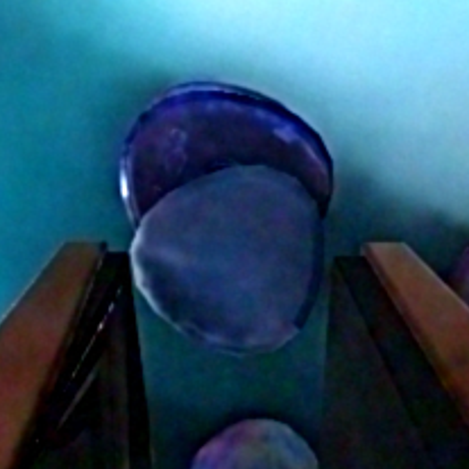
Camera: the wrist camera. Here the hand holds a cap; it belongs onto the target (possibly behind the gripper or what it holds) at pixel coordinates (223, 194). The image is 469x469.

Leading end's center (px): [233, 258]
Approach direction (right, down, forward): [-0.03, -0.22, 0.97]
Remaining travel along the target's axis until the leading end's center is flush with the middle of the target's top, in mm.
Unclear from nearly end-on: about 0 to 8 mm. A look from the side would help.
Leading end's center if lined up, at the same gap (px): [224, 202]
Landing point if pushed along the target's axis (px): [231, 249]
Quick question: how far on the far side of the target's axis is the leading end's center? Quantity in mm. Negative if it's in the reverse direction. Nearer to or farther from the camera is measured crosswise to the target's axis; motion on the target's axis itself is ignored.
+6.2
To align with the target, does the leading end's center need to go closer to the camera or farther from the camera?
Closer
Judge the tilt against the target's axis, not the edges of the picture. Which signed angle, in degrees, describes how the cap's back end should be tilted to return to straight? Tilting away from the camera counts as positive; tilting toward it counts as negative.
+6°
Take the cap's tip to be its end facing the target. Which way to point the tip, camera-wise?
Toward the camera.
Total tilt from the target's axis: 6°
